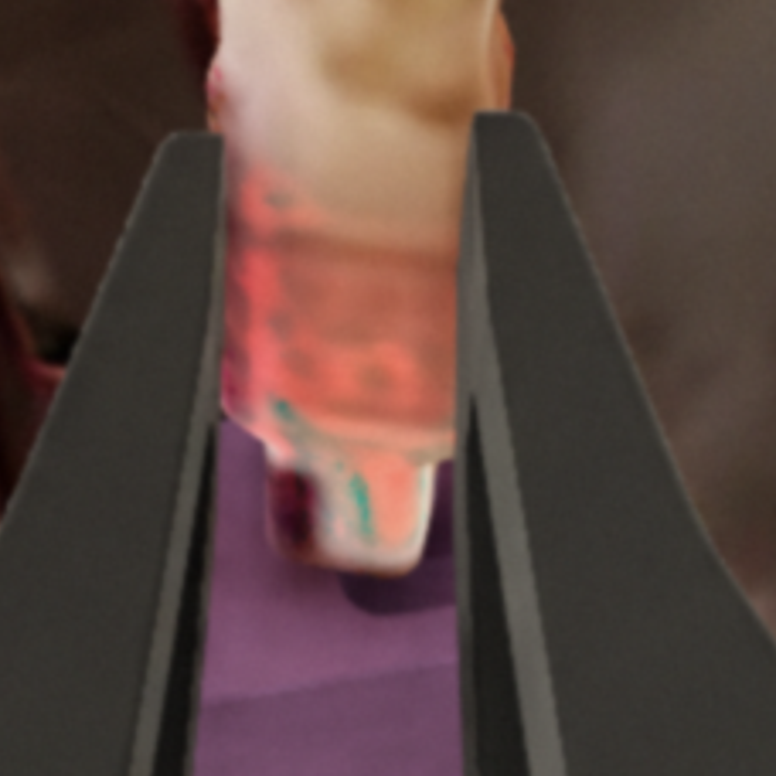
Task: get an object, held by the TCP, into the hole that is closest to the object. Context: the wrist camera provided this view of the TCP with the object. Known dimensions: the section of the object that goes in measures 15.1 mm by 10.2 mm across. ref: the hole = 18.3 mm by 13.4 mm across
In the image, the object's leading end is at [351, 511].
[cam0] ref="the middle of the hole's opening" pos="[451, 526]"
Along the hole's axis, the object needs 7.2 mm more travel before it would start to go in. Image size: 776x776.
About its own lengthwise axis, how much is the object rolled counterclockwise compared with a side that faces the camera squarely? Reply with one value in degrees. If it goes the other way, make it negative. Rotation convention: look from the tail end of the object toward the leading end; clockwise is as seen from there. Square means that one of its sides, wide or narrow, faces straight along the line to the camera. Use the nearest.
-11
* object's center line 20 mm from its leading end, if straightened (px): [351, 322]
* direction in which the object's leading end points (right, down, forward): [0.03, 0.75, 0.66]

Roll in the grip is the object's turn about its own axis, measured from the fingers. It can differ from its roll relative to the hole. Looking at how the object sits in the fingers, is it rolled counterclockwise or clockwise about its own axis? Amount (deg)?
11 deg clockwise
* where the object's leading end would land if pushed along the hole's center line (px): [351, 572]

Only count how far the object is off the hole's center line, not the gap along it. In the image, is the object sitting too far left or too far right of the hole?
Left

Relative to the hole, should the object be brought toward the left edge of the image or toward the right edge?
It should be brought toward the right edge.

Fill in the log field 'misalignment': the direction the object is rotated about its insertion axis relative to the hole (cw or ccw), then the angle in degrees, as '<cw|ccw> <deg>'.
cw 24

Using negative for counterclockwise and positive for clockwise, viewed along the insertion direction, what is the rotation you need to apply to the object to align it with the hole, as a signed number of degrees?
-24°

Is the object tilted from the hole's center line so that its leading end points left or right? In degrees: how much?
0 deg
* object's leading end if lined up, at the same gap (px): [454, 465]
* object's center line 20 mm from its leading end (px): [353, 323]

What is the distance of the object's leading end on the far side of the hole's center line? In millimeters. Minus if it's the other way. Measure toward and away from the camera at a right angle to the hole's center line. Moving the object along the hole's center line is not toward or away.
-4.4

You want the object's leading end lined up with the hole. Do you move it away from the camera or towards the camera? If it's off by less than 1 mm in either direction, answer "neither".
away
